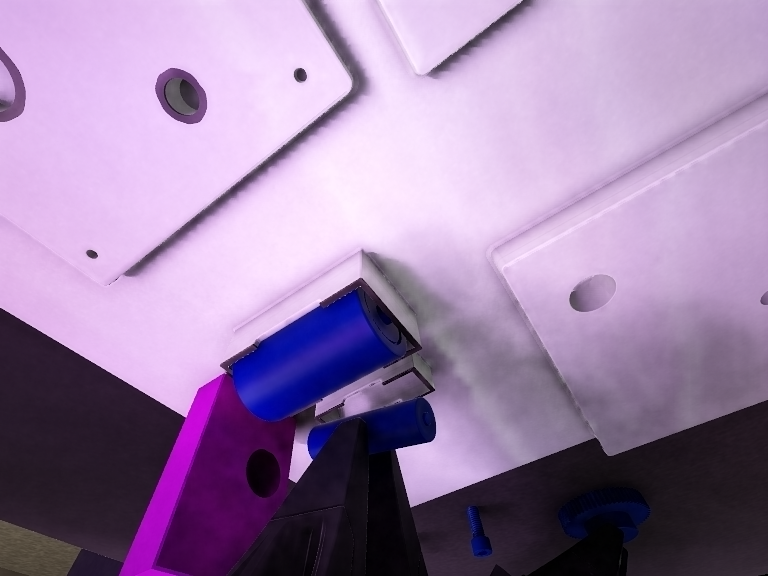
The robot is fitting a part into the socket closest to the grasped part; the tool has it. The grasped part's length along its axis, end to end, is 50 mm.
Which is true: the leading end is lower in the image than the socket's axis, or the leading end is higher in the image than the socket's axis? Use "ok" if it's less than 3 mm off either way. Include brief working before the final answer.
Leading end at (319, 444), socket at (264, 472)
Gap along the axis ≈ 30.3 mm
Pushed straight in, it lands at (264, 471)
Its miss has a component of 1.3 px toward the top of the picture
Scale that way ≈ 2.5 px/mm
Offset = 1.3 / 2.5 = 0.5 mm
So: ok
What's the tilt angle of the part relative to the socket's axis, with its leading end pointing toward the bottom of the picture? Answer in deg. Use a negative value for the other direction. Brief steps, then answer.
Leading end at (319, 444)
50 mm back along its center line: (427, 418)
If it were straight, that would be at (425, 392)
The difference has a component of 23.2 px toward the bottom of the picture
At about 3.02 px/mm, that's 23.2 / 3.02 = 7.7 mm
Its back end leans asin(7.7 / 50) = 9° that way, so its leading end points toward the top of the picture
So: -9
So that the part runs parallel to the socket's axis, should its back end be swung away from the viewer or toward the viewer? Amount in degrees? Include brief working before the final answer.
If it were straight, the part would be seen about 54° from end-on
It's seen about 47° from end-on
Its back end leans 54 - 47 = 7° toward the viewer, so its leading end points away from the viewer
So: Away, 7°
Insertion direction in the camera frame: [-0.82, 0.50, 0.28]
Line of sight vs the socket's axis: 46°
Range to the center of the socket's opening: 17.8 cm
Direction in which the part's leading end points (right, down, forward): [-0.81, 0.37, 0.44]
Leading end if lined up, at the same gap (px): (319, 445)
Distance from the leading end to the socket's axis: 0.6 mm
